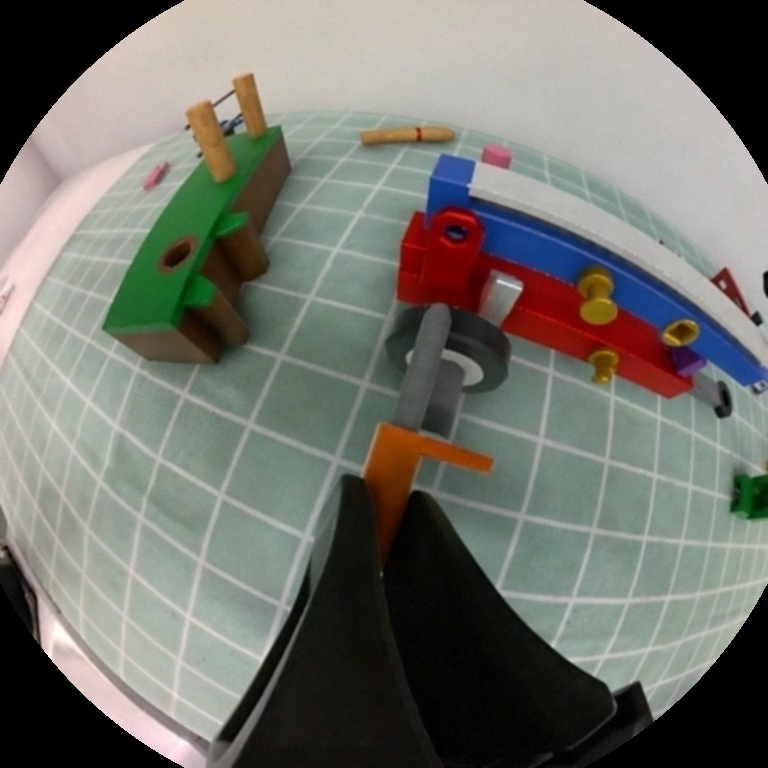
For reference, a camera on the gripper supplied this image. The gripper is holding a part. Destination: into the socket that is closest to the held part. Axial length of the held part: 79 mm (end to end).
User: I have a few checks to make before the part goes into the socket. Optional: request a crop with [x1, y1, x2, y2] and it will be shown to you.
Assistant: [320, 180, 550, 410]
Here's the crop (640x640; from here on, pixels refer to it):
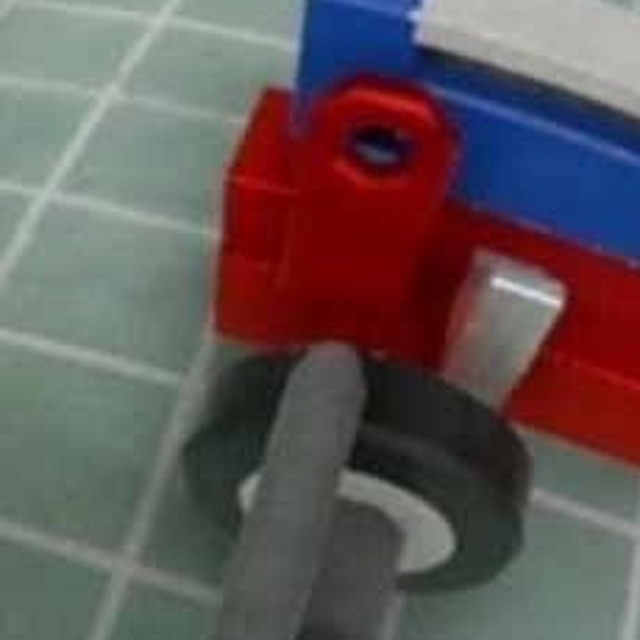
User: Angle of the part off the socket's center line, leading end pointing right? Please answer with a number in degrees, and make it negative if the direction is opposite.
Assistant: 1
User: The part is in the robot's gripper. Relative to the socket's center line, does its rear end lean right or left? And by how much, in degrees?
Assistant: left, 1 deg
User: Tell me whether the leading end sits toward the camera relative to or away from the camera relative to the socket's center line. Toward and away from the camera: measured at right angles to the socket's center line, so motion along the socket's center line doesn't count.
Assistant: away
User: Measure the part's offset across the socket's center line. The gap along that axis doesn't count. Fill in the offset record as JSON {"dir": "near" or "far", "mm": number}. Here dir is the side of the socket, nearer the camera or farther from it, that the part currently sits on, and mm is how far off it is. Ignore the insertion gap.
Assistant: {"dir": "far", "mm": 2.6}
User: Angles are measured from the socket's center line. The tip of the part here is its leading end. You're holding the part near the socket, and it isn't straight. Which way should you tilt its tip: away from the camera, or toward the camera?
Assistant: away
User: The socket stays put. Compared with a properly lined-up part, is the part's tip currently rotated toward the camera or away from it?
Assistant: The tip is rotated 9° toward the camera.
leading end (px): (337, 352)
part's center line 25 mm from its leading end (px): (270, 574)
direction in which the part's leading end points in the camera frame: [0.31, -0.94, 0.16]
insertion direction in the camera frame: [0.30, -0.90, 0.31]
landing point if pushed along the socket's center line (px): (383, 175)
